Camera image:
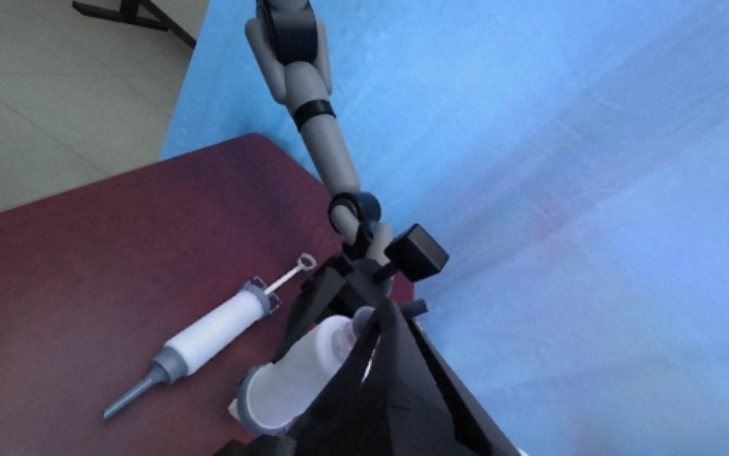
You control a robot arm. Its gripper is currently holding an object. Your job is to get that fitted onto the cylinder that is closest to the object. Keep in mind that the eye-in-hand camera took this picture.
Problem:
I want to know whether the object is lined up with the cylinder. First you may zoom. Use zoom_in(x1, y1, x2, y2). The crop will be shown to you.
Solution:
zoom_in(320, 240, 470, 390)
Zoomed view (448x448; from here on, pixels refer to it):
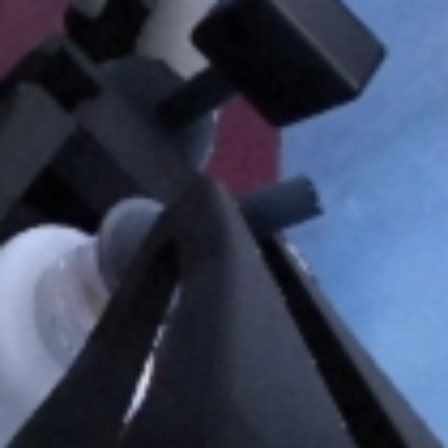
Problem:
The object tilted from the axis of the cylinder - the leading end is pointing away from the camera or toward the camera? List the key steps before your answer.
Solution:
Leading end at [143, 255]
30 mm back along its center line: [242, 219]
If it were straight, that would be at [250, 186]
The difference has a component of 19.4 px toward the camera
At about 3.09 px/mm, that's 19.4 / 3.09 = 6.3 mm
Its rear end leans asin(6.3 / 30) = 12° that way, so its leading end points away from the camera
Answer: Away
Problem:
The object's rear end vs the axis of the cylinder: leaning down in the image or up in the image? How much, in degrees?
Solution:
Down, 8 deg
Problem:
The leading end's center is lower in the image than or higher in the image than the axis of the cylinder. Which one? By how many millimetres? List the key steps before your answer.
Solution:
Leading end at [143, 255], cylinder at [120, 291]
Gap along the axis ≈ 9.9 mm
Pushed straight on, it lands at [112, 275]
Its miss has a component of 17.4 px up in the image
Scale that way ≈ 5.14 px/mm
Offset = 17.4 / 5.14 = 3.4 mm
Answer: Higher, 3.4 mm
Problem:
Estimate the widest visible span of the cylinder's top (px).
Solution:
130 px
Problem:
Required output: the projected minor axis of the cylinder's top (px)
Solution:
86 px
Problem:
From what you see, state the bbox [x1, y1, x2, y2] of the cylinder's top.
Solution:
[70, 233, 166, 356]
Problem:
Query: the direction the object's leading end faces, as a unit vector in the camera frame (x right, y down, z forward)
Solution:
[-0.56, 0.47, 0.68]
